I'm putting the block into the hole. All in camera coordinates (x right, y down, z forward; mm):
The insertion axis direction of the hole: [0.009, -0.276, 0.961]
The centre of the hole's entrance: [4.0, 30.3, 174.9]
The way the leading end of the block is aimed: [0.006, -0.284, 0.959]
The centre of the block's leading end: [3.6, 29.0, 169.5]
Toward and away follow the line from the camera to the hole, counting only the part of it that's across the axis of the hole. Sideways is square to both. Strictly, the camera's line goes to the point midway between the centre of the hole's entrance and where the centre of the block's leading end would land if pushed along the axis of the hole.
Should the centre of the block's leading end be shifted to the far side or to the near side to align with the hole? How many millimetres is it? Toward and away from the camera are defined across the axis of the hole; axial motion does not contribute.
2.7 mm to the far side
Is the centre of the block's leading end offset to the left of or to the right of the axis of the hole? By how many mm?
0.3 mm left
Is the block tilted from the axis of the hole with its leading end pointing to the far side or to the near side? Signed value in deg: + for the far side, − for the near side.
0
